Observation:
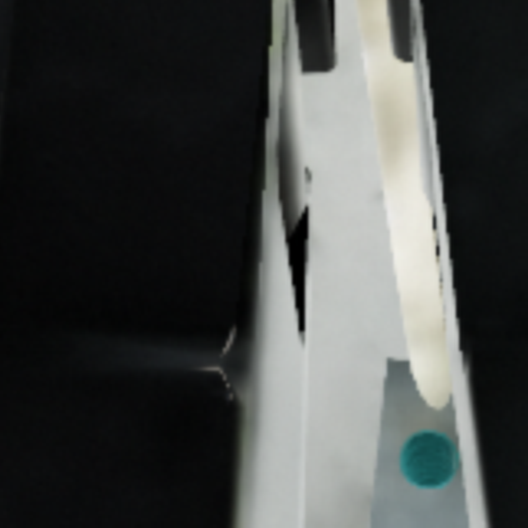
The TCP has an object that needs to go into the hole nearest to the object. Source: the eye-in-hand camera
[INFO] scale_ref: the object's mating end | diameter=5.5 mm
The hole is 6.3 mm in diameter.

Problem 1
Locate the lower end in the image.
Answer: (437, 399)
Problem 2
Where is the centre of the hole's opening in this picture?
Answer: (428, 459)
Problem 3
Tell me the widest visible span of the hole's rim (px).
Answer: 55
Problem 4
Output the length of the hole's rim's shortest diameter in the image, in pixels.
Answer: 53
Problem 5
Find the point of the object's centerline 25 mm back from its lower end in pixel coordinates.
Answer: (431, 343)
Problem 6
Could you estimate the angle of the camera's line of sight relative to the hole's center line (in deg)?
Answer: 13.3
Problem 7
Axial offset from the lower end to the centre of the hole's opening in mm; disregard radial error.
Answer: Can't tell exactly when looking along the axis: about 0 to 21 mm. A look from the side would settle it.
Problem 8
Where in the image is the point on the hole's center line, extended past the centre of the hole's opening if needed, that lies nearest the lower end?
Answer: (428, 453)
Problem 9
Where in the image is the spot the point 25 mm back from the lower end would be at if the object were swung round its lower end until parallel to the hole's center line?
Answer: (435, 341)
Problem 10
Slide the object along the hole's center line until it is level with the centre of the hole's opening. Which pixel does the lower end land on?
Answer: (437, 405)
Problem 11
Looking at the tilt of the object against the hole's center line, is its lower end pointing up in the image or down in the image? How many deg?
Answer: 0.4° up
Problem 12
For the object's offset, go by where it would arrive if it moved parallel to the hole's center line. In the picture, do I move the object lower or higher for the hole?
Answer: Move it lower in the picture.
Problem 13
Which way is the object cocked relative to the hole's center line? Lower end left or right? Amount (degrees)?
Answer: 1.0° right
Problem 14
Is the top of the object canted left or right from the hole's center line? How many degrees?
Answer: 1.0° left
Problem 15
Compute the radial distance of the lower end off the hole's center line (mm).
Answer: 6.5
